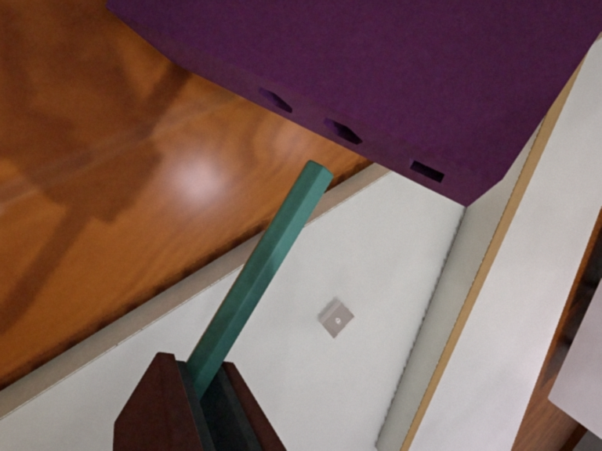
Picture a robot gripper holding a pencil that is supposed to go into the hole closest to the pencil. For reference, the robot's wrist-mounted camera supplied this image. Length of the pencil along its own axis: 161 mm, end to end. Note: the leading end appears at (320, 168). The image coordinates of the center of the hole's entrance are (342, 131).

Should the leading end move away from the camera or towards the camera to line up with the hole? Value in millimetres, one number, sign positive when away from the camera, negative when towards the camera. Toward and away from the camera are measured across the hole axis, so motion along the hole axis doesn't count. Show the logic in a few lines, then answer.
Leading end at (320, 168), hole at (342, 131)
Gap along the axis ≈ 11.7 mm
Pushed straight in, it lands at (343, 129)
Its miss has a component of 2.8 px towards the camera
Scale that way ≈ 0.97 px/mm
Offset = 2.8 / 0.97 = 2.9 mm
So: 2.9
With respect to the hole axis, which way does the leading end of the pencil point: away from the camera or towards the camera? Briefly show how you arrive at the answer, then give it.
If it were straight, the pencil would be seen about 84° from end-on
It's seen about 77° from end-on
Its tail end leans 84 - 77 = 7° towards the camera, so its leading end points away from the camera
So: away
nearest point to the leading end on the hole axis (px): (320, 169)
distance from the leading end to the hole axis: 2.9 mm
